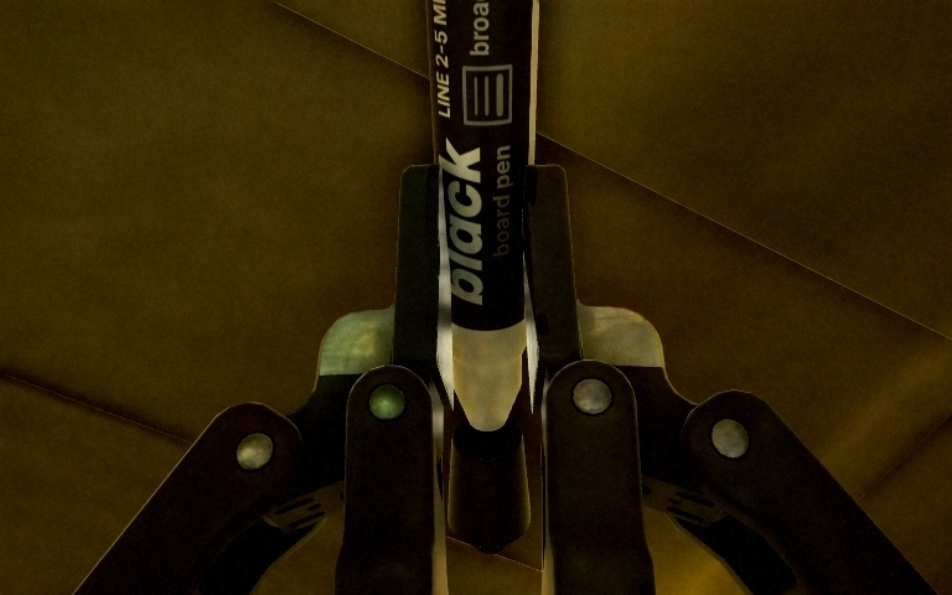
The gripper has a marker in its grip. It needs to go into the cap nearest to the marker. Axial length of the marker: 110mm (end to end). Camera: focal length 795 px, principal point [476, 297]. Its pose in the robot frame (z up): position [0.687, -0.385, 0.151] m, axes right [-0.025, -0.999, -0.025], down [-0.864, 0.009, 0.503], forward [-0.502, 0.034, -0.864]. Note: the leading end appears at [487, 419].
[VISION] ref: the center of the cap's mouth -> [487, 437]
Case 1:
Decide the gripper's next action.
Shift the marker 2.4 mm closer to the camera. Then push it straight in.
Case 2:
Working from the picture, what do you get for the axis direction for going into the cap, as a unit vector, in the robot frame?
[-1.00, 0.00, 0.01]
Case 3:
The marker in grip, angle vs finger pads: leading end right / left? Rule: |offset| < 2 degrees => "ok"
ok
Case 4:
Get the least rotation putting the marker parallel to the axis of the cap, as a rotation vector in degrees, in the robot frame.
[0, 1, 1]
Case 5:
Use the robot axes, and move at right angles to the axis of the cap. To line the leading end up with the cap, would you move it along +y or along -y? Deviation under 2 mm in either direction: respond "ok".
ok
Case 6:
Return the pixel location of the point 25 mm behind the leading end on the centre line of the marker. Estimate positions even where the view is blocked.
[486, 321]
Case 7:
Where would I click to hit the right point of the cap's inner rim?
[521, 436]
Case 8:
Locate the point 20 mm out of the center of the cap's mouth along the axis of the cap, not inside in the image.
[485, 360]
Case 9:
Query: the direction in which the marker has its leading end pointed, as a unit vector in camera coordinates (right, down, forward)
[0.02, 0.86, 0.52]
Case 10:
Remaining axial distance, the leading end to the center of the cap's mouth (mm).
3.1 mm
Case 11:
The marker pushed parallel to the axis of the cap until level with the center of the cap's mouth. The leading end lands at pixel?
[487, 430]
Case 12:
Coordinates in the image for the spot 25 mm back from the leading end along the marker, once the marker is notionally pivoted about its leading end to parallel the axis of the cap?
[485, 320]
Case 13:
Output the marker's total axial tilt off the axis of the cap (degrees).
1.5
